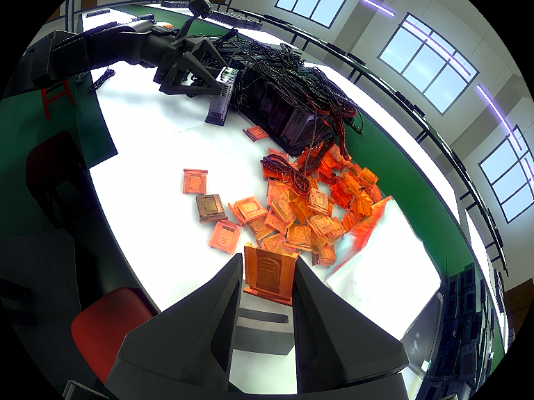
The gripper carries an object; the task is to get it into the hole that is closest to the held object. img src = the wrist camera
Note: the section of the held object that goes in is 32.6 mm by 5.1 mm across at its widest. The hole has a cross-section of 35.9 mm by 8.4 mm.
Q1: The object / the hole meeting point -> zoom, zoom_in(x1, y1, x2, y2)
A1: zoom_in(210, 210, 330, 330)
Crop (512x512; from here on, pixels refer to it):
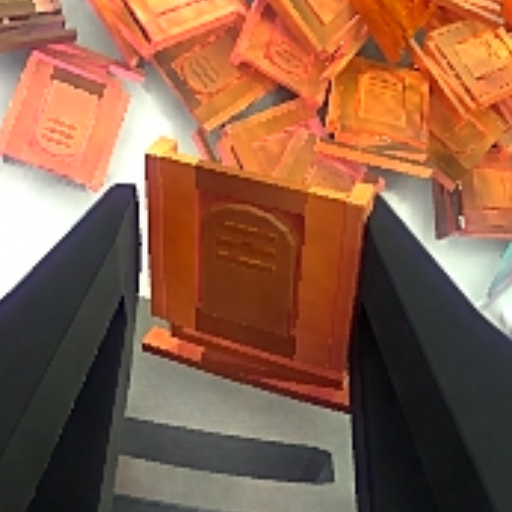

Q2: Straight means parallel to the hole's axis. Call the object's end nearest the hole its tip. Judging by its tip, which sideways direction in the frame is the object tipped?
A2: Right

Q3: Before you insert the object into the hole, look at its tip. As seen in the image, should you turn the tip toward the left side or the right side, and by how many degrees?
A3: The left side, 12 degrees

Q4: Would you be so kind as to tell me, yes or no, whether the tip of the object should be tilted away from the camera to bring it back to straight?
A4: No

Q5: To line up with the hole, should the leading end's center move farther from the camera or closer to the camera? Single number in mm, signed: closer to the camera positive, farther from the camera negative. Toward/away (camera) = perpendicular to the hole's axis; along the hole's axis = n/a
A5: 2.2

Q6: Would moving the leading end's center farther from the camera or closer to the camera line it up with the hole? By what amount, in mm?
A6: 2.2 mm closer

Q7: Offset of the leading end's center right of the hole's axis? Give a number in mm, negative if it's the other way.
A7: -0.7

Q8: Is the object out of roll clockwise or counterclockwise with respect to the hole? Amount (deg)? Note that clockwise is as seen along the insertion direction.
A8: 23 degrees clockwise

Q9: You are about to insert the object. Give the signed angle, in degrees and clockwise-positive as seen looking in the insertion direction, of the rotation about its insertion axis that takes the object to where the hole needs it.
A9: -23°

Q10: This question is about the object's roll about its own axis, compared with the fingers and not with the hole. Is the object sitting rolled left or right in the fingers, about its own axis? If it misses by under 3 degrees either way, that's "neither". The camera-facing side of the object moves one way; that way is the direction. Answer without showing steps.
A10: Left

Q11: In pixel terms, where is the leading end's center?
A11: [248, 375]

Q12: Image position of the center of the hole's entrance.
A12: [222, 453]

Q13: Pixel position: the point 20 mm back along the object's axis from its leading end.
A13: [252, 271]

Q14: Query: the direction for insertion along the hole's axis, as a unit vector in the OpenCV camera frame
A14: [-0.25, 0.93, 0.29]

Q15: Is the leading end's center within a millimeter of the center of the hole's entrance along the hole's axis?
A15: No

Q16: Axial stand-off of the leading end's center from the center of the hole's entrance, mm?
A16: 16.4 mm

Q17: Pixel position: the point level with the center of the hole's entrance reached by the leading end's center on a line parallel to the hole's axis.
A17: [222, 442]

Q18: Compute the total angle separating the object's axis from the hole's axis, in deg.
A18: 13
